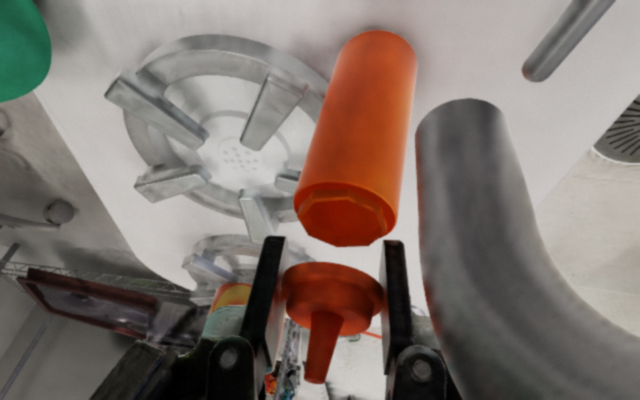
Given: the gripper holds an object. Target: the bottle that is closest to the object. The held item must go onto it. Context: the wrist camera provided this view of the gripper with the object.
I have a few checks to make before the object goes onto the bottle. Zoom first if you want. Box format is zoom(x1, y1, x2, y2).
zoom(200, 90, 510, 400)
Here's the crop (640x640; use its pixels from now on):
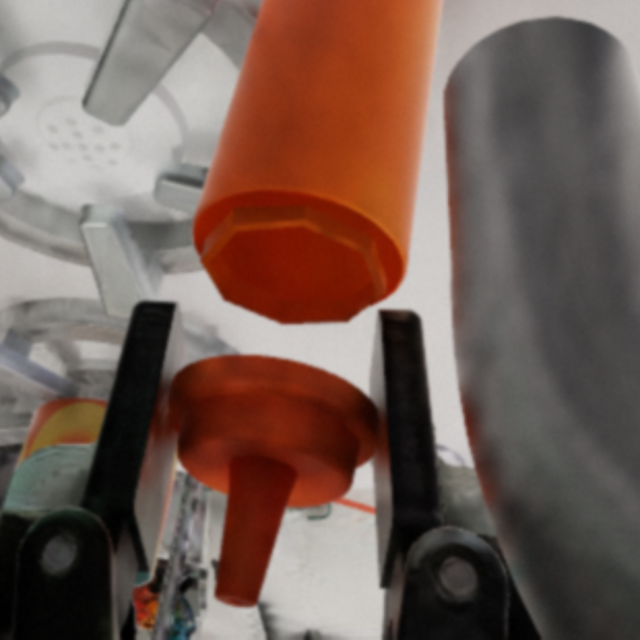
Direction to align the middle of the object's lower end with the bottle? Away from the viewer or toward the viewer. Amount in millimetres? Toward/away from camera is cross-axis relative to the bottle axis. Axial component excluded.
toward, 18 mm
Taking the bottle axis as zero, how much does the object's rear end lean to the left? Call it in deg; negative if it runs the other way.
-1
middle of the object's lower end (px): [274, 405]
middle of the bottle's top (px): [291, 277]
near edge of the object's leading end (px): [282, 352]
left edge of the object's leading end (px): [169, 389]
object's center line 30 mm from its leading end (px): [247, 596]
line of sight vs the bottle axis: 56°
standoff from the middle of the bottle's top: 13 mm
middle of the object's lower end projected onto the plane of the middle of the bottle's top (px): [284, 335]
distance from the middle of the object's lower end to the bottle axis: 18 mm
